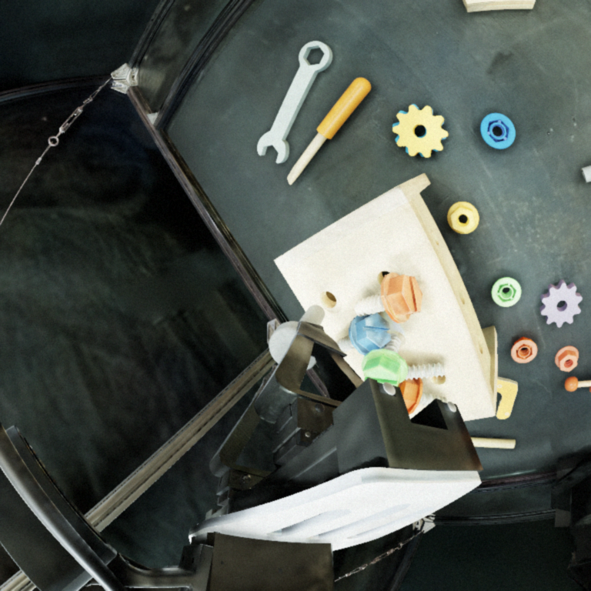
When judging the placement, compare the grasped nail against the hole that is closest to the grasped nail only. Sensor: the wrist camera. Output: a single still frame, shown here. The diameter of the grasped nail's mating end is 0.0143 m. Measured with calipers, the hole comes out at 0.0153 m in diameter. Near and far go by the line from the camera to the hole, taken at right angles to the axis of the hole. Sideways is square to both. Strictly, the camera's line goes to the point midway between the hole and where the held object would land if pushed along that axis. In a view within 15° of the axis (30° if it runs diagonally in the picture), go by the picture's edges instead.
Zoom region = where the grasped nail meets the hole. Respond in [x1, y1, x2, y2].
[270, 260, 370, 360]
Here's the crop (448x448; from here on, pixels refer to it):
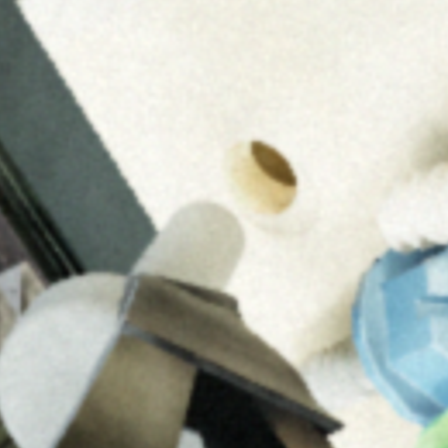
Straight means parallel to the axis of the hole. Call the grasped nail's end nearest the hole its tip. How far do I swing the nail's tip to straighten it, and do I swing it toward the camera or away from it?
12.6°, toward the camera
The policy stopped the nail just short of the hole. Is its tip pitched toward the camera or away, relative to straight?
Its tip is pitched away from the camera.
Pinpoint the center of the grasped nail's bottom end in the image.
x=207, y=236
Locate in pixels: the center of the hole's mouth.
x=259, y=178
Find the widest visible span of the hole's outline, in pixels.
84 px
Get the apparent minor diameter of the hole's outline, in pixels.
65 px
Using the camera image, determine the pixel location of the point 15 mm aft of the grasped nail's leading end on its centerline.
x=182, y=276
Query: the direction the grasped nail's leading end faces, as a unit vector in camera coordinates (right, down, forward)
[0.33, -0.38, 0.86]
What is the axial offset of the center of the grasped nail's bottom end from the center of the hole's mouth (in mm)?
20.2 mm
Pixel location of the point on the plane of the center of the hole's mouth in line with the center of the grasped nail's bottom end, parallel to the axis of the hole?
x=259, y=183
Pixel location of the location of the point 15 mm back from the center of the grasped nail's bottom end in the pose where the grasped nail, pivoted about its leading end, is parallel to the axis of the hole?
x=163, y=280
